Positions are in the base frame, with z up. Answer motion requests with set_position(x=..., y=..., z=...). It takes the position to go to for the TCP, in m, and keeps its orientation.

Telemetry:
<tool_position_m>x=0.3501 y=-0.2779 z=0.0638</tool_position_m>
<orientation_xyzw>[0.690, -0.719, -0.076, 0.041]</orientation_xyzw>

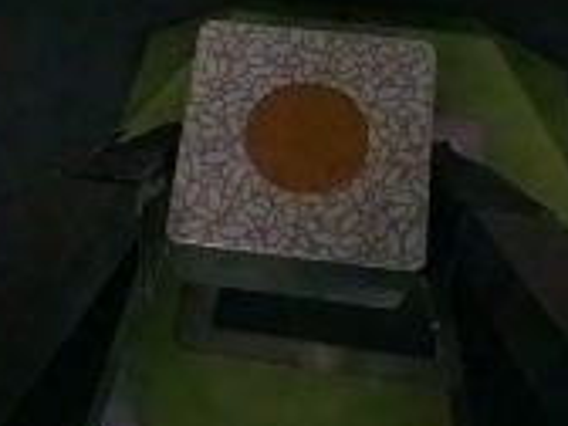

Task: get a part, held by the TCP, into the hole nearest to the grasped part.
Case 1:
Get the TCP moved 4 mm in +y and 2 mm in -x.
set_position(x=0.3481, y=-0.2739, z=0.0638)
